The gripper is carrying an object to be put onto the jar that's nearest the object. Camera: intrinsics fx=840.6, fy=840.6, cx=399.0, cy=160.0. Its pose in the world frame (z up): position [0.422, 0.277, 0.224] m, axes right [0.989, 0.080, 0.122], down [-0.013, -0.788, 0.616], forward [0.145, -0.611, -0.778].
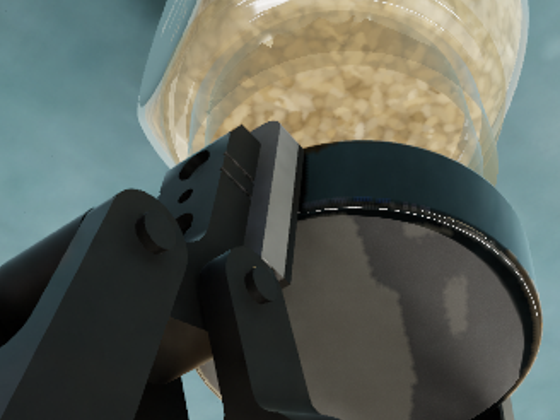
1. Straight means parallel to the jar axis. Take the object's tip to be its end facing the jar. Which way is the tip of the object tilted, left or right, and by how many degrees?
Right, 6 degrees
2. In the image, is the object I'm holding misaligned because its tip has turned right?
Yes
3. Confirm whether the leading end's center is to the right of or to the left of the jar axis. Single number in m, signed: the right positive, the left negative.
0.002
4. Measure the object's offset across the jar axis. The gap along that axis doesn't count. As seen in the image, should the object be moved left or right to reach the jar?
Left
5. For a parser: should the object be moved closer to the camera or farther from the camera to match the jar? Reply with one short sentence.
It should be moved closer to the camera.
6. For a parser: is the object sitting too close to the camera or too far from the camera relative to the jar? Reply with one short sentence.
It is too far from the camera.
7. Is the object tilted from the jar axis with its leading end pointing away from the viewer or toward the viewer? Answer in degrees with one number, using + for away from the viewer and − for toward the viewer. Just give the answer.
2
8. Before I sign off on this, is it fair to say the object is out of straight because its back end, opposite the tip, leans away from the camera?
No
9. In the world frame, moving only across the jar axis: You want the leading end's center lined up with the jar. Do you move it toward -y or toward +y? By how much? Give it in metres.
+y, 0.016 m
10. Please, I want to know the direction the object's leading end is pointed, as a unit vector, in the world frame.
[0.11, -0.02, -0.99]
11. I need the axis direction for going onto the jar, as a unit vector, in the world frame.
[0.00, 0.00, -1.00]
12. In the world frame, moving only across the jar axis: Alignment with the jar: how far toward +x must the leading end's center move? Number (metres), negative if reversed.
-0.004
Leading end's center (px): (365, 271)
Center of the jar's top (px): (345, 185)
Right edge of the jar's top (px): (500, 167)
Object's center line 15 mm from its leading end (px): (363, 328)
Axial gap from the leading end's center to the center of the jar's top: 0.007 m
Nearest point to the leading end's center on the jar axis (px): (348, 211)
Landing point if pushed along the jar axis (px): (362, 246)
